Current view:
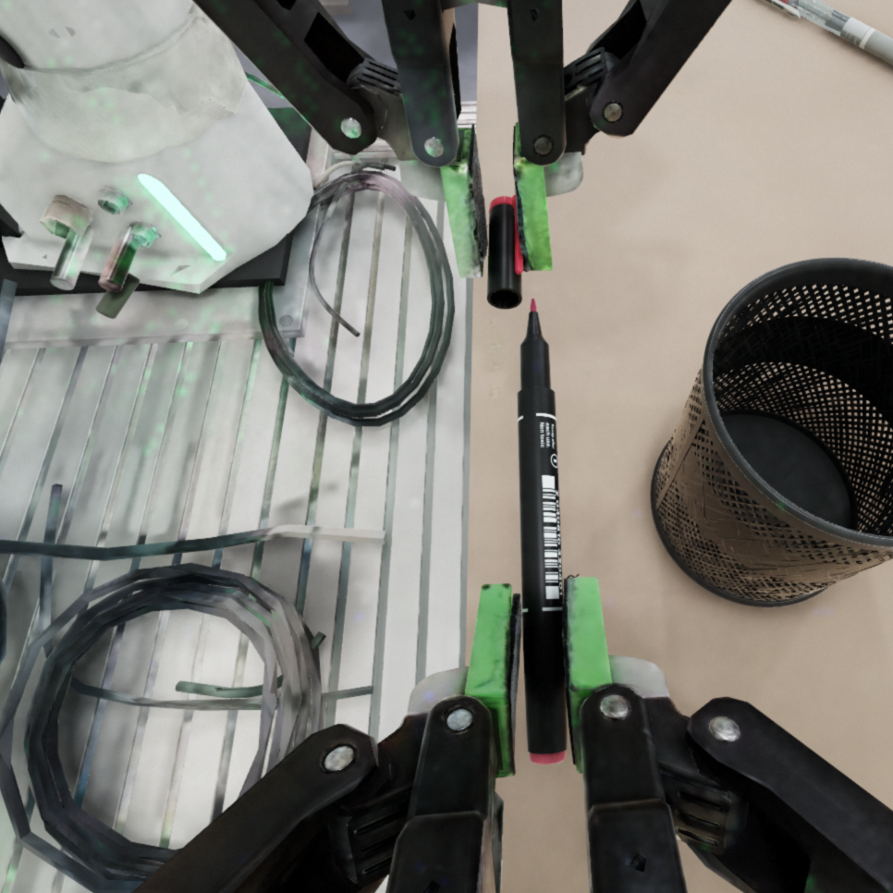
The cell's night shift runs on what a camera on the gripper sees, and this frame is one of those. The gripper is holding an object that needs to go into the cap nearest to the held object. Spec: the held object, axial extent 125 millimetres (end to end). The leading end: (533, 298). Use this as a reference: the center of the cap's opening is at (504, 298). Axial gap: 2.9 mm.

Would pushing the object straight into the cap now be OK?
Not yet. Swing the object's back end 6° nearer to the camera, pivoting on its leading end. Move the object 8.7 mm to the left and 4.2 mm further from the camera. Then slide it straight in.
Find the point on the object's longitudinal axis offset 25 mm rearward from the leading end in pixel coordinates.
(535, 374)
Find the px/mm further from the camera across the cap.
2.0
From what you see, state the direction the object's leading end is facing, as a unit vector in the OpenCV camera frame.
[-0.05, -0.95, 0.31]
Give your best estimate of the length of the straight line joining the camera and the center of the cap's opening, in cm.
18.8 cm
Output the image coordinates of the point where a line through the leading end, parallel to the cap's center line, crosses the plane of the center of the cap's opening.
(532, 290)
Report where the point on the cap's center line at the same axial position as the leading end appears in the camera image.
(504, 306)
